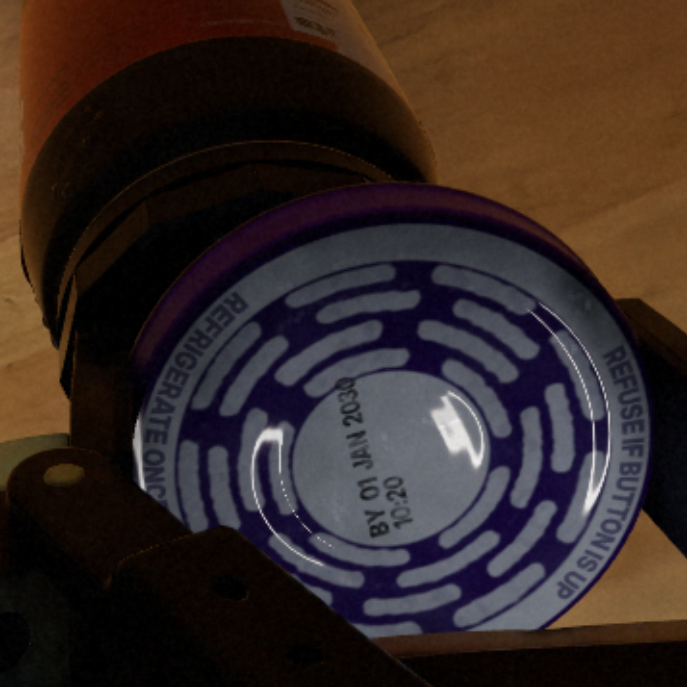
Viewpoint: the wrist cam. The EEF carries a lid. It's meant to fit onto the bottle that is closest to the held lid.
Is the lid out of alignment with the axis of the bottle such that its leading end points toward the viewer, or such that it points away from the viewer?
away
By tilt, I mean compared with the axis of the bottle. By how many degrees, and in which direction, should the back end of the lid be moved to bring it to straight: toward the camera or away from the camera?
14°, away from the camera
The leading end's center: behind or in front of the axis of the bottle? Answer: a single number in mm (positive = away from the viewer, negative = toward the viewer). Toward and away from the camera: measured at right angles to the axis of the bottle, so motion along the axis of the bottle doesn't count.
-1.8
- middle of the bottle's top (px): (266, 363)
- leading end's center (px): (373, 426)
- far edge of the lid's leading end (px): (439, 631)
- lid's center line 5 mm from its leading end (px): (383, 446)
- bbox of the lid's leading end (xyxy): [115, 180, 632, 643]
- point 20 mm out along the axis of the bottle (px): (295, 467)
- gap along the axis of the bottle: 18.6 mm
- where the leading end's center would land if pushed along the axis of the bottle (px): (339, 332)
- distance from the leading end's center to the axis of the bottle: 11.4 mm
